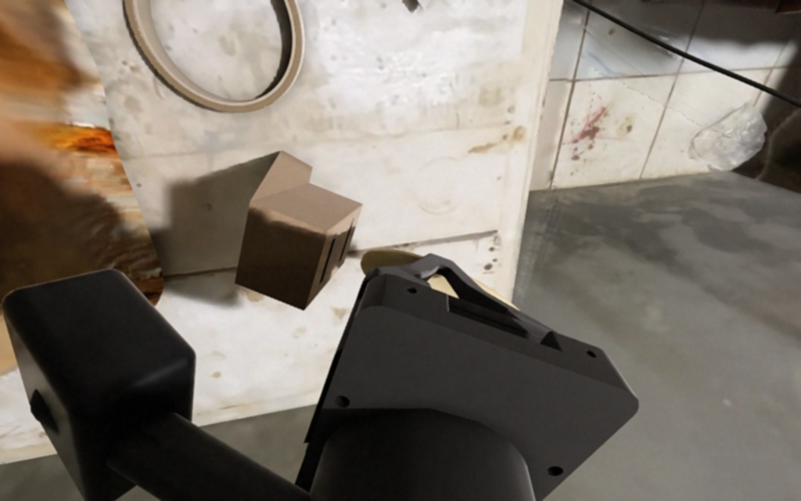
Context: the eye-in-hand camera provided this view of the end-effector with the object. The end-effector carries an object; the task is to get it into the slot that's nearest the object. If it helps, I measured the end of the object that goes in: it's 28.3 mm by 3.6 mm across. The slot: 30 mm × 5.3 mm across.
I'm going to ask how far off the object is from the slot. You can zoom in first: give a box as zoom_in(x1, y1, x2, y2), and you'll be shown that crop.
zoom_in(280, 200, 410, 330)
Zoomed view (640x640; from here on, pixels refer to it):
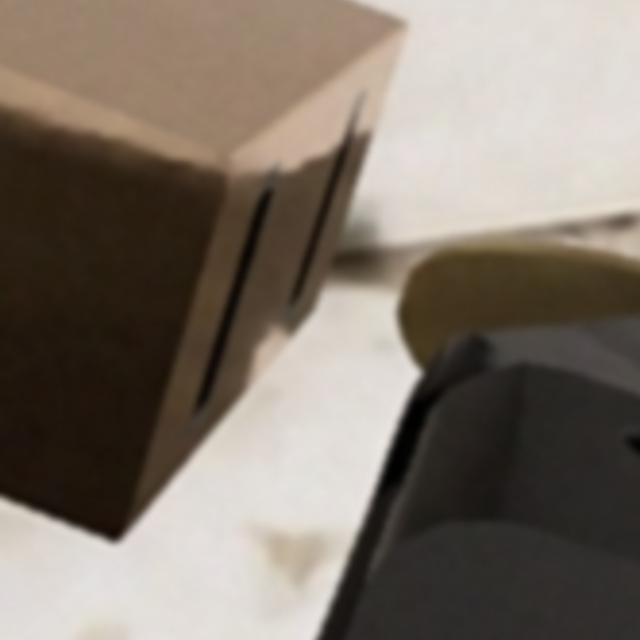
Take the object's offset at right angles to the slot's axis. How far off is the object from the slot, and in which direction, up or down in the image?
8.9 mm up
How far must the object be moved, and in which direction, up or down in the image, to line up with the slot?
8.9 mm down
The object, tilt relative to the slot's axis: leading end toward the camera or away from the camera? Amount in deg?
3° away
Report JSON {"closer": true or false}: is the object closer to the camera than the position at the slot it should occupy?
{"closer": true}
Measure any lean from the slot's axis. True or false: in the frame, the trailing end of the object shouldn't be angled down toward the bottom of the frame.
True
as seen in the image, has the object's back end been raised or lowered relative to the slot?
it's been lowered.
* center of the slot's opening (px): (232, 303)
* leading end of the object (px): (405, 287)
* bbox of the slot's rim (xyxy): [191, 182, 275, 420]
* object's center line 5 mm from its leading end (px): (445, 305)
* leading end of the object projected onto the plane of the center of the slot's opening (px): (253, 228)
